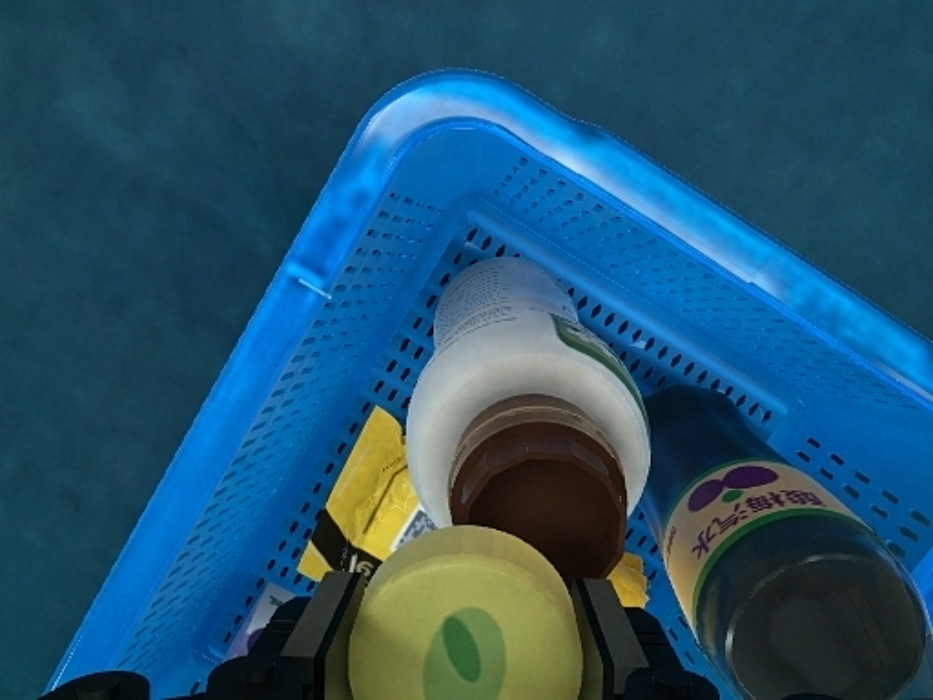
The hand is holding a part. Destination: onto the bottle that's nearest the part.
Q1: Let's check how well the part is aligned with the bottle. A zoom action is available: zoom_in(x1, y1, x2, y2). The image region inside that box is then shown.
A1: zoom_in(200, 180, 720, 700)
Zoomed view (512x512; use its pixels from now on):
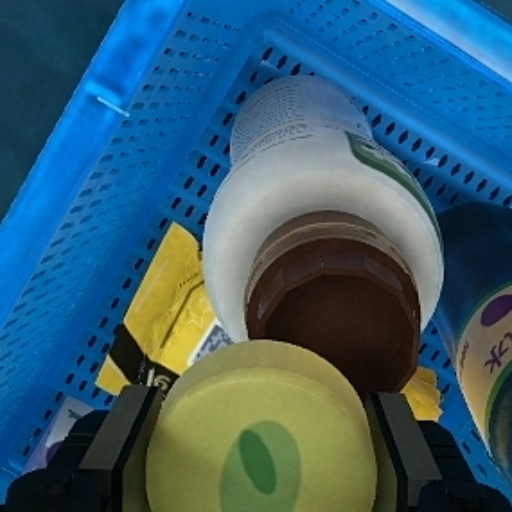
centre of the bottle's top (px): [338, 345]
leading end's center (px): [262, 437]
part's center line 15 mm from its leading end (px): [260, 482]
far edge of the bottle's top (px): [343, 420]
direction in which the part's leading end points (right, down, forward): [0.03, -0.16, 0.99]
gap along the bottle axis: 16.0 mm
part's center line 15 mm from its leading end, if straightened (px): [262, 486]
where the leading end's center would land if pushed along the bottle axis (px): [263, 395]
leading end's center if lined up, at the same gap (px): [345, 383]

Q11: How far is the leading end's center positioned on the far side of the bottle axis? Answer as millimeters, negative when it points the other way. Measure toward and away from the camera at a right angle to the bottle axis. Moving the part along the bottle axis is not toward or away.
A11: 10.0

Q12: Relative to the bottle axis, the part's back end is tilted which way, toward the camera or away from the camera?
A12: toward

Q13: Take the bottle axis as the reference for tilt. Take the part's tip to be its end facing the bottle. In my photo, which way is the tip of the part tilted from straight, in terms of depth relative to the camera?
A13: Away from the camera
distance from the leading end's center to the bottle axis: 19.0 mm
